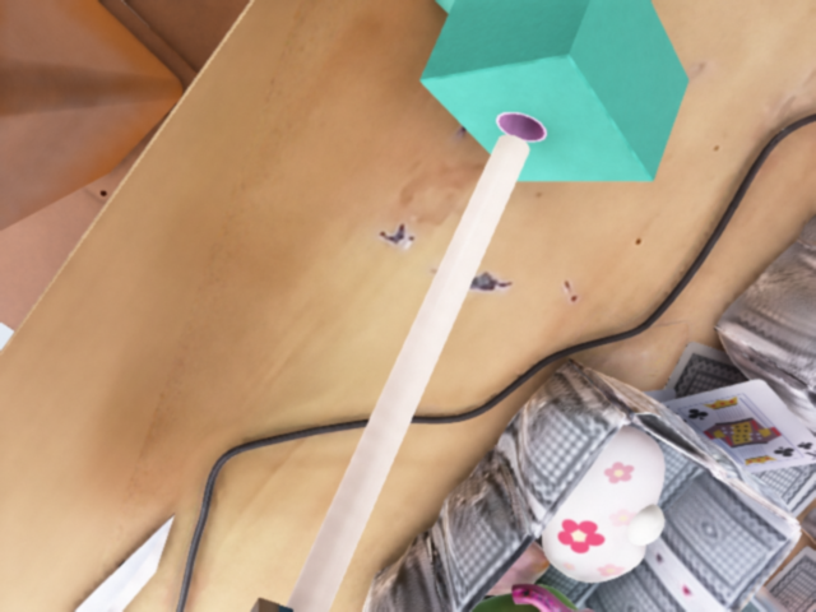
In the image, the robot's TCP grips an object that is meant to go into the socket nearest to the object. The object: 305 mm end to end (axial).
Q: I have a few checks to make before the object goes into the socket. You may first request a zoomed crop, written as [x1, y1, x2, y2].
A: [440, 50, 590, 200]
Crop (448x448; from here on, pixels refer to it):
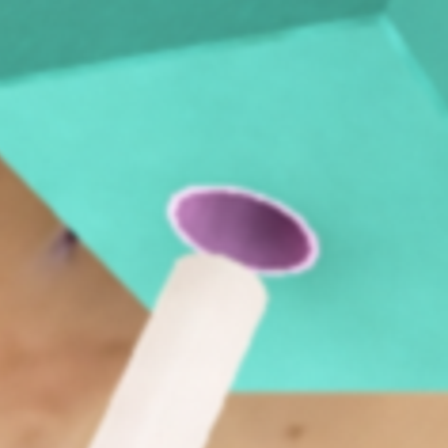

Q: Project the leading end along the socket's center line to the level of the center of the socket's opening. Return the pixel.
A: (242, 228)

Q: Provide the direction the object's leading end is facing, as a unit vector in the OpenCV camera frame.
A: [0.39, -0.88, 0.27]

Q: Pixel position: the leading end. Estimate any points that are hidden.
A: (220, 284)

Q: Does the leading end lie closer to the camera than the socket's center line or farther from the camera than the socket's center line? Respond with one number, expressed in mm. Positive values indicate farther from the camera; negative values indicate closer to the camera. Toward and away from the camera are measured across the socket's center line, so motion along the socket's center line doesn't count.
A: -1

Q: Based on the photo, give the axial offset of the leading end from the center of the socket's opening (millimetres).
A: 7 mm

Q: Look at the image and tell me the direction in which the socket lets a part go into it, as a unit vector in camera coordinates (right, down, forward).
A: [0.38, -0.91, 0.16]

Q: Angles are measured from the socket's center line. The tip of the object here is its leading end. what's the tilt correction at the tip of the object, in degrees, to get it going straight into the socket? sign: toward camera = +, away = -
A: +6°

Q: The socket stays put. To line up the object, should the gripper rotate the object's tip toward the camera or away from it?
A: Rotate the tip 6° toward the camera.

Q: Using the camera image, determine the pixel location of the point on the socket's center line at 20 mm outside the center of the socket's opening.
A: (177, 393)
